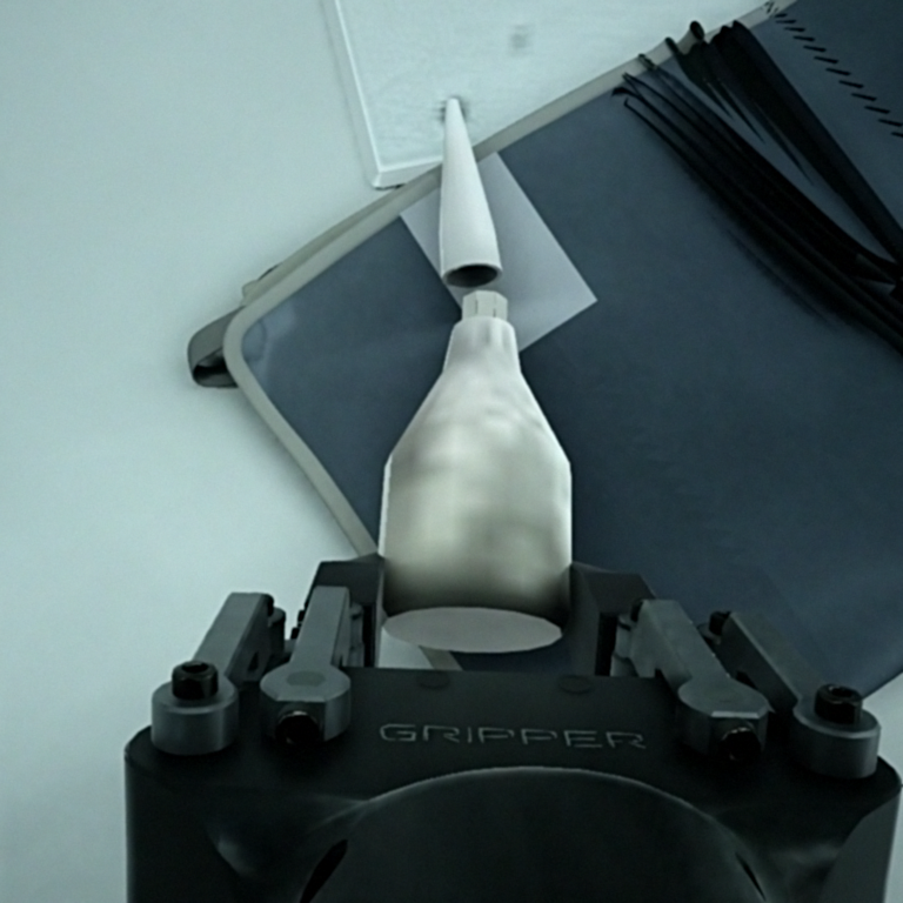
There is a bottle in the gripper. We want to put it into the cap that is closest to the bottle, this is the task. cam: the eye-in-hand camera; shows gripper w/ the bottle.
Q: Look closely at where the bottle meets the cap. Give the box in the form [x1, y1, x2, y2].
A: [370, 220, 590, 440]
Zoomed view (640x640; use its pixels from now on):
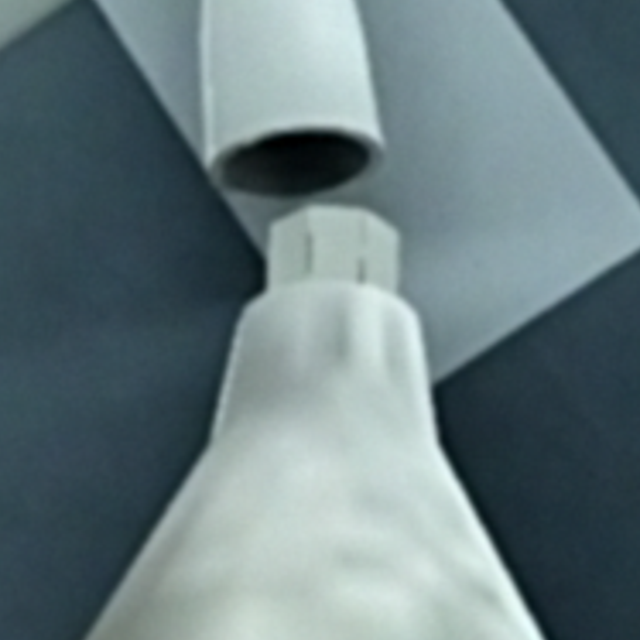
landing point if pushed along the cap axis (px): [323, 164]
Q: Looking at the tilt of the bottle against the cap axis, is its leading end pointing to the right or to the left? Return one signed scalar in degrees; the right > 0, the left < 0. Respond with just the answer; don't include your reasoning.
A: 8
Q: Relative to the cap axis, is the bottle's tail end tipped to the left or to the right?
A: left
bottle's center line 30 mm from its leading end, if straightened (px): [371, 569]
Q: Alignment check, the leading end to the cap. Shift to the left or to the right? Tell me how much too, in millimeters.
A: left, 2.5 mm
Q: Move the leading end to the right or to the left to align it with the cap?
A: left
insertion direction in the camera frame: [-0.10, -0.96, 0.25]
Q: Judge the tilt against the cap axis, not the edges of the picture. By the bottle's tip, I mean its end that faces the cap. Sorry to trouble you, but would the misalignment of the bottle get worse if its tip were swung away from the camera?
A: Yes
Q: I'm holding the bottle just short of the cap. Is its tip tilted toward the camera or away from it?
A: Away from the camera.
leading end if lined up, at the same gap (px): [304, 242]
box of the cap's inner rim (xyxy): [220, 131, 371, 196]
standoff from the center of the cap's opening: 7.4 mm
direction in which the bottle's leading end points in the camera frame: [0.05, -0.91, 0.41]
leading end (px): [333, 242]
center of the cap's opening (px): [295, 165]
